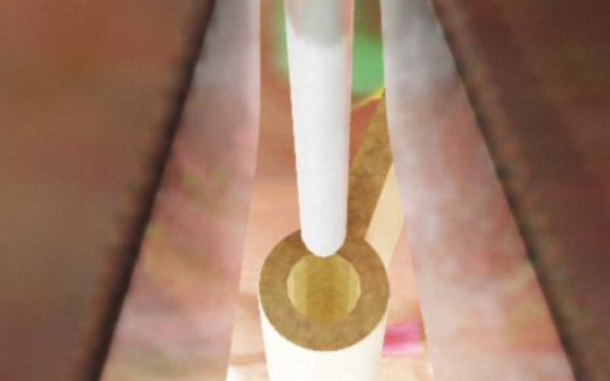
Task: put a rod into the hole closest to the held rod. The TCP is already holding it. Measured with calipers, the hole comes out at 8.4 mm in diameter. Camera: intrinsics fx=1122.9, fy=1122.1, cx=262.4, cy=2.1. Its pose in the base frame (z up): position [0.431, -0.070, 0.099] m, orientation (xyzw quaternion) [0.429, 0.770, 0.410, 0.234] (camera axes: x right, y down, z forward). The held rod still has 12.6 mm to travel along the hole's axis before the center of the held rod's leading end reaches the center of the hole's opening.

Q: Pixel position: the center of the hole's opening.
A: [323, 286]

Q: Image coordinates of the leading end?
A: [323, 244]

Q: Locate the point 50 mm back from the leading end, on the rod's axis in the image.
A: [319, 16]

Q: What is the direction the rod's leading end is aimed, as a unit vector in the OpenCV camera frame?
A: [0.05, 0.49, 0.87]

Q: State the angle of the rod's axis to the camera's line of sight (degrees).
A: 17°

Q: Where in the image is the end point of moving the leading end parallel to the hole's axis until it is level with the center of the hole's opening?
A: [323, 285]

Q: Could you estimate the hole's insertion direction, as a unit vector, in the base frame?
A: [0.83, 0.56, 0.00]

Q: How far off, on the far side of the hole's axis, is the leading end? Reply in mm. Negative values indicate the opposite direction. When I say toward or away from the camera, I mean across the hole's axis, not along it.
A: 0

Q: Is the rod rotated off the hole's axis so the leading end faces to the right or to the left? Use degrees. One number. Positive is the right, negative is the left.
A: 0

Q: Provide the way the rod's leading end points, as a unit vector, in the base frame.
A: [0.82, 0.56, -0.08]

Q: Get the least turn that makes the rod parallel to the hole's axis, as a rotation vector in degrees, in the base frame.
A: [2, -4, -1]

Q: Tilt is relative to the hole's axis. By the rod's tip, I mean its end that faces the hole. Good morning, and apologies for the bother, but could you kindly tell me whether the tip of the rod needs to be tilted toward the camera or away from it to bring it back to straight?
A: Toward

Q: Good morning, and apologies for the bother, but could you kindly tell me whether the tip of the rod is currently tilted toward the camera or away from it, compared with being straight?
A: Away
